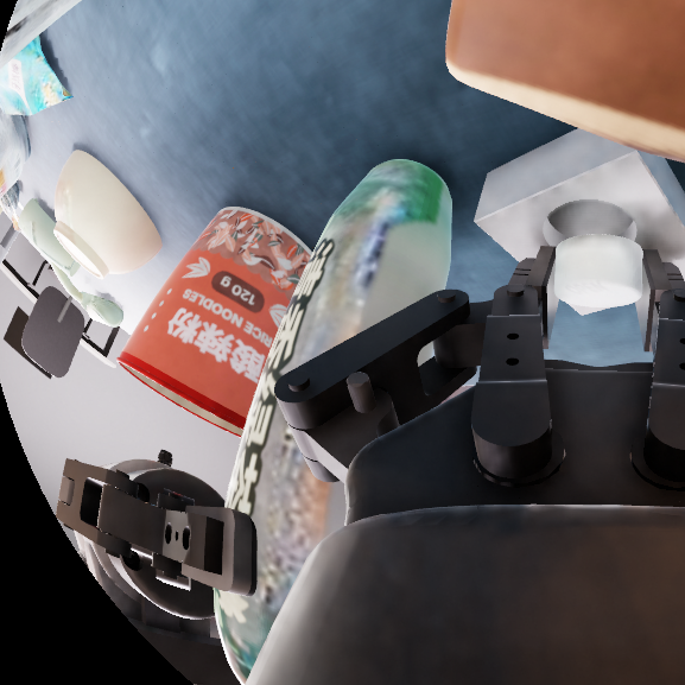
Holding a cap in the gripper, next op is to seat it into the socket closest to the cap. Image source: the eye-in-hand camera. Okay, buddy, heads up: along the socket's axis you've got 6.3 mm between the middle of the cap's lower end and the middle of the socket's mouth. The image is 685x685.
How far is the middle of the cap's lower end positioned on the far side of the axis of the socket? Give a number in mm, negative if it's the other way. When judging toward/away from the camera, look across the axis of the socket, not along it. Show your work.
Leading end at (599, 252), socket at (589, 232)
Gap along the axis ≈ 6.3 mm
Pushed straight in, it lands at (599, 238)
Its miss has a component of 5.3 px away from the camera
Scale that way ≈ 1.8 px/mm
Offset = 5.3 / 1.8 = 2.9 mm
=> +2.9

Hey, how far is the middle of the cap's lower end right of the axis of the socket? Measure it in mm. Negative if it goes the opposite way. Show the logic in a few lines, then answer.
Leading end at (599, 252), socket at (589, 232)
Gap along the axis ≈ 6.3 mm
Pushed straight in, it lands at (599, 238)
Its miss has a component of 9.8 px right
Scale that way ≈ 2.78 px/mm
Offset = 9.8 / 2.78 = 3.5 mm
=> +3.5

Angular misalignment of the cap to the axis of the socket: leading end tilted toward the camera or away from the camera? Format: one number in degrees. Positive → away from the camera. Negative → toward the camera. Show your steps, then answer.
Leading end at (599, 252)
10 mm back along its center line: (598, 278)
If it were straight, that would be at (599, 275)
The difference has a component of 4.6 px away from the camera
At about 1.67 px/mm, that's 4.6 / 1.67 = 2.8 mm
Its rear end leans asin(2.8 / 10) = 16° that way, so its leading end points toward the camera
=> -16

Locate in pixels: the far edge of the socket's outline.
(589, 261)
